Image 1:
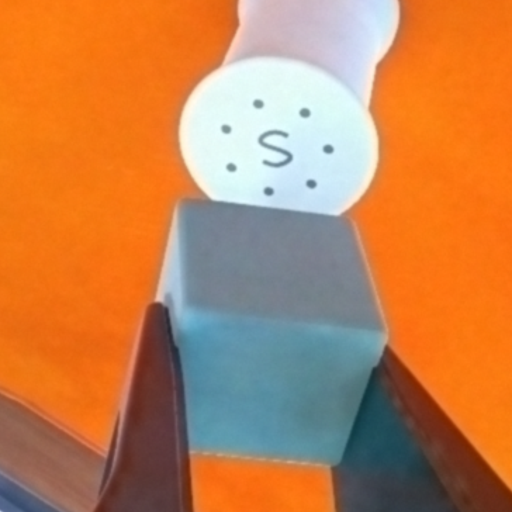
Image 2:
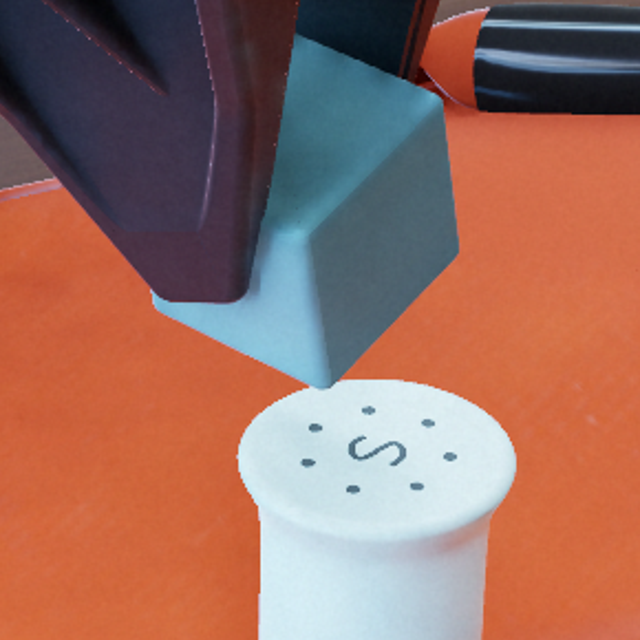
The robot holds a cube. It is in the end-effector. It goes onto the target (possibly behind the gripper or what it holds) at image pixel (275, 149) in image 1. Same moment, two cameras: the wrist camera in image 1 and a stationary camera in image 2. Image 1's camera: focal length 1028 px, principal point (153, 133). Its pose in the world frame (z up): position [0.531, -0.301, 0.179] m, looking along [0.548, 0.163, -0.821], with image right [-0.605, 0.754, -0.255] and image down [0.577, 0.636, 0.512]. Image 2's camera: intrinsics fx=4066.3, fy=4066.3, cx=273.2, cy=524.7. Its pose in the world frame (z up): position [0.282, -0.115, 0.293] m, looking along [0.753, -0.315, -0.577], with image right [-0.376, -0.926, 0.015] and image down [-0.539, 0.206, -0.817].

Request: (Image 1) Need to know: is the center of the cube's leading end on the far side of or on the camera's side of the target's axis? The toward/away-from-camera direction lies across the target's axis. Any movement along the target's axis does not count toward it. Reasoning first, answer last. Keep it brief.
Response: Image 1: leading end at (249, 271), target at (275, 149)
Image 2: leading end at (308, 283), target at (377, 450)
Let g be the gap along the axis, d the offset away from image 1's camera, and s the offset to the right in image 1
s ≈ 1.3 mm
In image 1 it looks 17.0 mm out along the axis: 0.55 g + 0.84 d - 0.01 s = 17.0
In image 2 it looks 17.0 mm out along the axis: 0.83 g + 0.34 d - 0.45 s = 17.0
Solving: g = 17.6 mm, d = 8.7 mm
Answer: far side

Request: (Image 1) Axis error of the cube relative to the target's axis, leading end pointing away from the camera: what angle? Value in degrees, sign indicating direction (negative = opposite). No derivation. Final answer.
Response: 3

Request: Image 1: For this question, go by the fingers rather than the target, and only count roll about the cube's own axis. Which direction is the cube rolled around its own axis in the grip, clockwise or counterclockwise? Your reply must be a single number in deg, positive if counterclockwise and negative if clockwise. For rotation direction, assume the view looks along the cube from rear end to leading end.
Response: -2
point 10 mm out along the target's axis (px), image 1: (263, 187)
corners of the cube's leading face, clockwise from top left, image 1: (177, 191), (356, 213), (313, 343), (148, 324)
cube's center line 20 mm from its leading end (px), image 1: (264, 378)
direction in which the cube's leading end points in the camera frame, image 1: [-0.02, -0.53, 0.85]
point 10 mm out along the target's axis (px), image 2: (380, 370)
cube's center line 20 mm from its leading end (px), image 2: (286, 144)
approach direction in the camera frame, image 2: [-0.01, 0.82, 0.58]
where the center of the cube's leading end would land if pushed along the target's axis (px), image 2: (304, 425)
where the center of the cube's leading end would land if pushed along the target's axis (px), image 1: (269, 198)
